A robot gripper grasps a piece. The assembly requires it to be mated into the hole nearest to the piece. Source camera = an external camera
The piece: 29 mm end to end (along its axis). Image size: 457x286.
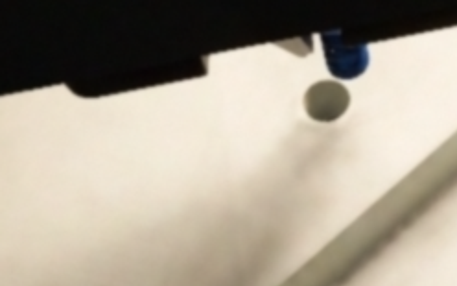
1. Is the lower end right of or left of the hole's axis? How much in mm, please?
5.8 mm right

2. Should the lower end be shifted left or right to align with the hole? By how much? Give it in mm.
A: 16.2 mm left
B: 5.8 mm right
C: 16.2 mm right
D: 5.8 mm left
D

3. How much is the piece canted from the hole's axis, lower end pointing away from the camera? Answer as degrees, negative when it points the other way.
2
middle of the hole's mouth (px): (326, 100)
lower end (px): (348, 61)
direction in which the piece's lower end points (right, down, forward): [0.10, 0.49, 0.86]

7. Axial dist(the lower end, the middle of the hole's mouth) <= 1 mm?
no
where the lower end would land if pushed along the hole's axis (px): (355, 91)
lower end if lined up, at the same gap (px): (318, 71)
